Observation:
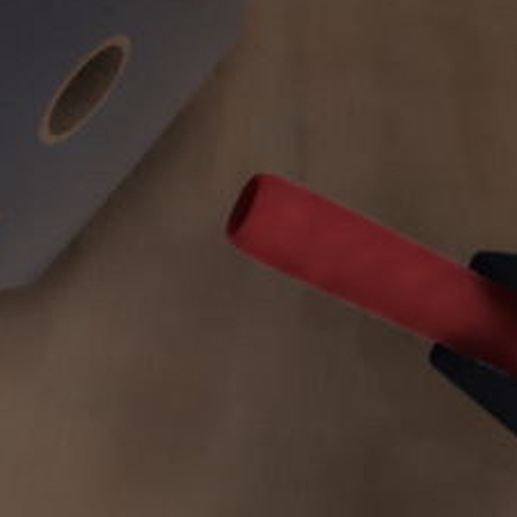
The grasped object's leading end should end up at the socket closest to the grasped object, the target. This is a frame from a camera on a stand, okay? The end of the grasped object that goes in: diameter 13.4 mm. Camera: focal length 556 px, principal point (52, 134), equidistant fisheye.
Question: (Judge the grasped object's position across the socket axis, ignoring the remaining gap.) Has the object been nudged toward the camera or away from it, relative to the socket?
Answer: Away from it
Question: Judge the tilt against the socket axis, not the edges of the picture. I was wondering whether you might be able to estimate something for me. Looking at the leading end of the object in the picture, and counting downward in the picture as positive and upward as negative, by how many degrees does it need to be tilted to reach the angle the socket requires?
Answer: -14°
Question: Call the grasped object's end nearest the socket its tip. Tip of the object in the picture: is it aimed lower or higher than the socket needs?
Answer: lower
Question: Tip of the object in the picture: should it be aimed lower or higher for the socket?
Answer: higher
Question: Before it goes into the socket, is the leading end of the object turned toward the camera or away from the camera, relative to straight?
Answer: toward
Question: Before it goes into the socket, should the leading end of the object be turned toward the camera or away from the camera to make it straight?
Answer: away
